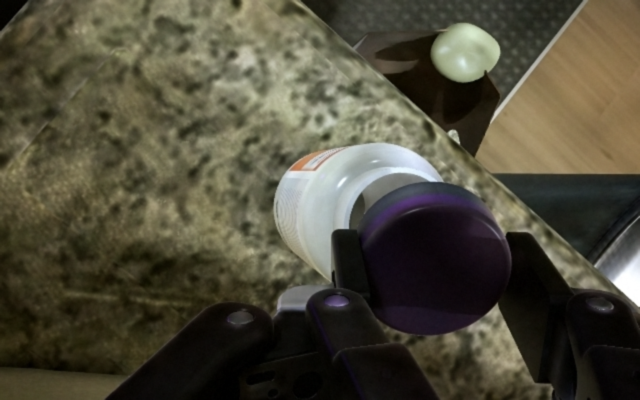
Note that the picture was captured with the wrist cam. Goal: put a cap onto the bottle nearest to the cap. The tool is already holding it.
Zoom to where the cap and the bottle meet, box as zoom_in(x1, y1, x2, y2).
zoom_in(240, 60, 530, 350)
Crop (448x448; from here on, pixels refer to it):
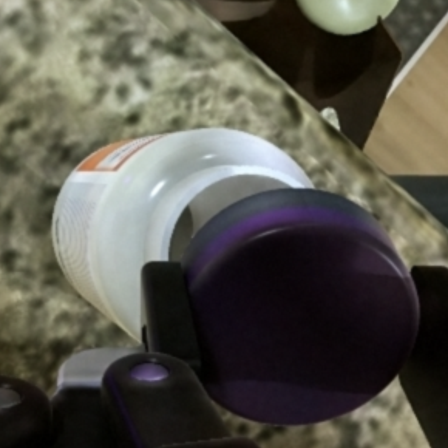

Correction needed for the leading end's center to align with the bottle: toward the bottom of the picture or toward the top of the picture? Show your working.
Leading end at (285, 289), bottle at (249, 257)
Gap along the axis ≈ 13.6 mm
Pushed straight on, it lands at (260, 281)
Its miss has a component of 20.1 px toward the bottom of the picture
Scale that way ≈ 5.36 px/mm
Offset = 20.1 / 5.36 = 3.8 mm
Answer: Up

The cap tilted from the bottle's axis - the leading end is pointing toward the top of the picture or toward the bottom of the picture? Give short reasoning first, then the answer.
Leading end at (285, 289)
10 mm back along its center line: (295, 320)
If it were straight, that would be at (307, 296)
The difference has a component of 26.2 px toward the bottom of the picture
At about 6.1 px/mm, that's 26.2 / 6.1 = 4.3 mm
Its back end leans asin(4.3 / 10) = 25° that way, so its leading end points toward the top of the picture
Answer: Up

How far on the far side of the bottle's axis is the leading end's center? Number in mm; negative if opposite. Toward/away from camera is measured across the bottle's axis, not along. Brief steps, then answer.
Leading end at (285, 289), bottle at (249, 257)
Gap along the axis ≈ 13.6 mm
Pushed straight on, it lands at (260, 281)
Its miss has a component of 17.6 px further from the camera
Scale that way ≈ 5.11 px/mm
Offset = 17.6 / 5.11 = 3.4 mm
Answer: 3.4
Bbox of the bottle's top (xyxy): [161, 166, 335, 347]
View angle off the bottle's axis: 19°
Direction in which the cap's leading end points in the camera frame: [-0.02, -0.44, 0.90]
